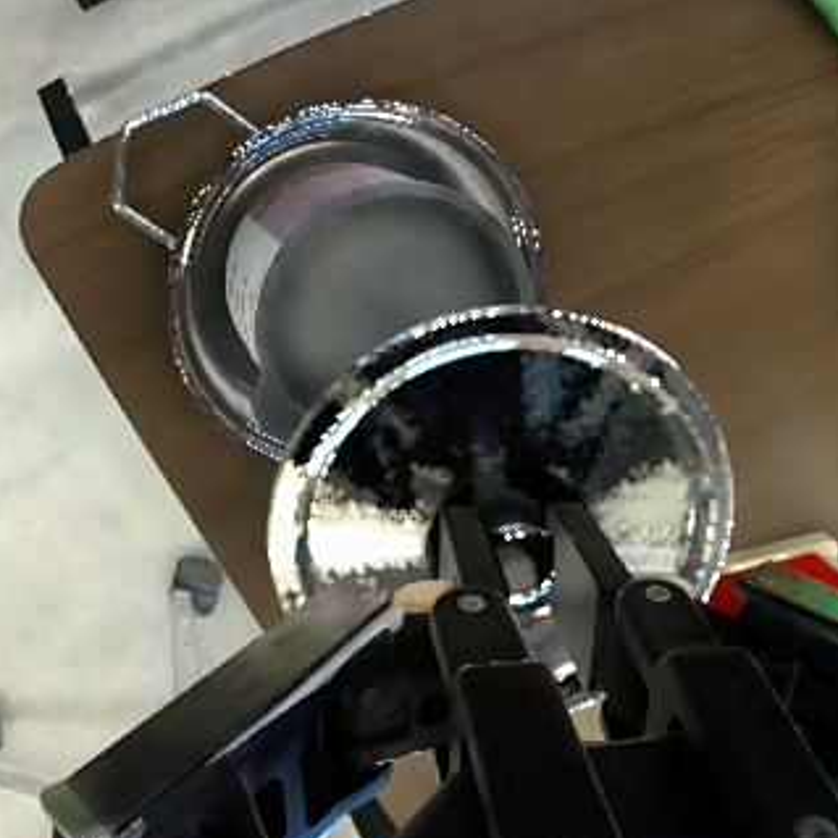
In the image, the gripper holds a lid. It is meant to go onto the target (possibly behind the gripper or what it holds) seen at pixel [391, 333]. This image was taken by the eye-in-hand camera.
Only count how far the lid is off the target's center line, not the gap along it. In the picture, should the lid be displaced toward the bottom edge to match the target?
No
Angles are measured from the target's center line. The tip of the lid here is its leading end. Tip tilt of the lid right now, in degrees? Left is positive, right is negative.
-14.2°
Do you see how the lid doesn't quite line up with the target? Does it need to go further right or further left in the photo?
It needs to go further left.
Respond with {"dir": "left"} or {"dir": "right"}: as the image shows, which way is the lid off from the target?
{"dir": "right"}
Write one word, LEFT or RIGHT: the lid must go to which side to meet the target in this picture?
LEFT
